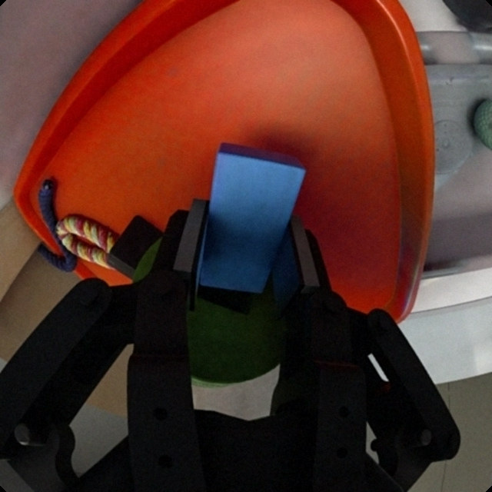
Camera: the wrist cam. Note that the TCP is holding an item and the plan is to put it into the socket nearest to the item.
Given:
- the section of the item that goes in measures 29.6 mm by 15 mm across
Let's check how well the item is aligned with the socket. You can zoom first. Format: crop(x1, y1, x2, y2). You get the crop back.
crop(90, 130, 380, 420)
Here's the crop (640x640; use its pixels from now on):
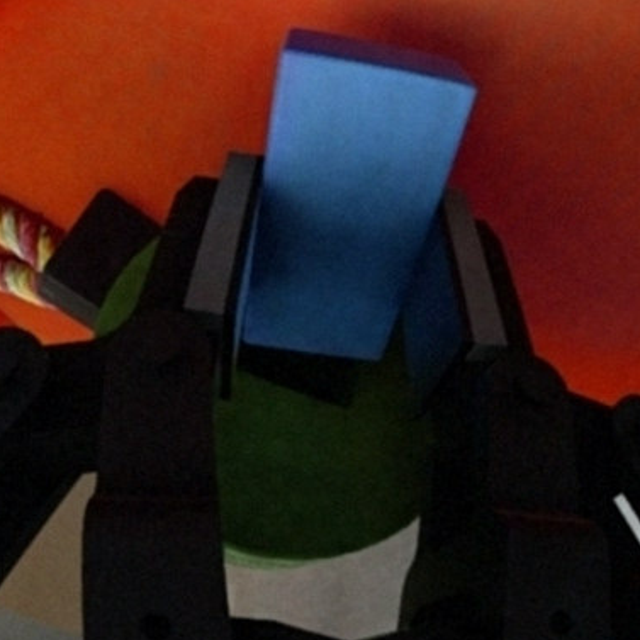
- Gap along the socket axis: 0.0095 m
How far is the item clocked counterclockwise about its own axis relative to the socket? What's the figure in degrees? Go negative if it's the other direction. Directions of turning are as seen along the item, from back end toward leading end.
+10.9
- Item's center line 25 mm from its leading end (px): (334,237)
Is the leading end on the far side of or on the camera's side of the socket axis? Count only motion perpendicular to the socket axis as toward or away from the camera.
Far side
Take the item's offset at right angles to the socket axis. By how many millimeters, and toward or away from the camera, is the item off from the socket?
2.3 mm away from the camera.
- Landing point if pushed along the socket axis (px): (303,349)
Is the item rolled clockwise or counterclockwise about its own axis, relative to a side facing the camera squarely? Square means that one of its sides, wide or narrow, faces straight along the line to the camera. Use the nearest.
Counterclockwise
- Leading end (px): (312,329)
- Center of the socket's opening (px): (294,354)
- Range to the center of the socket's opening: 12.1 cm
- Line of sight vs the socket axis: 28.5°
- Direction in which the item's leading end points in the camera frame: [-0.20, 0.78, 0.59]
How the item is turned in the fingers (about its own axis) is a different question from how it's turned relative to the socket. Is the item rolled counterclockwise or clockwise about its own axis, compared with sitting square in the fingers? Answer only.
Clockwise
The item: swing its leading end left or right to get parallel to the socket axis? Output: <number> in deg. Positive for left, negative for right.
+8.5
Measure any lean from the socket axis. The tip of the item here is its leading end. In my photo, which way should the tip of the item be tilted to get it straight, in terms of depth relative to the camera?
Away from the camera
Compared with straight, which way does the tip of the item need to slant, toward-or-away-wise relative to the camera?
Away from the camera
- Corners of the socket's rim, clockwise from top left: (243,301), (366,347), (350,410), (216,361)
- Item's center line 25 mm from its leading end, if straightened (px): (344,263)
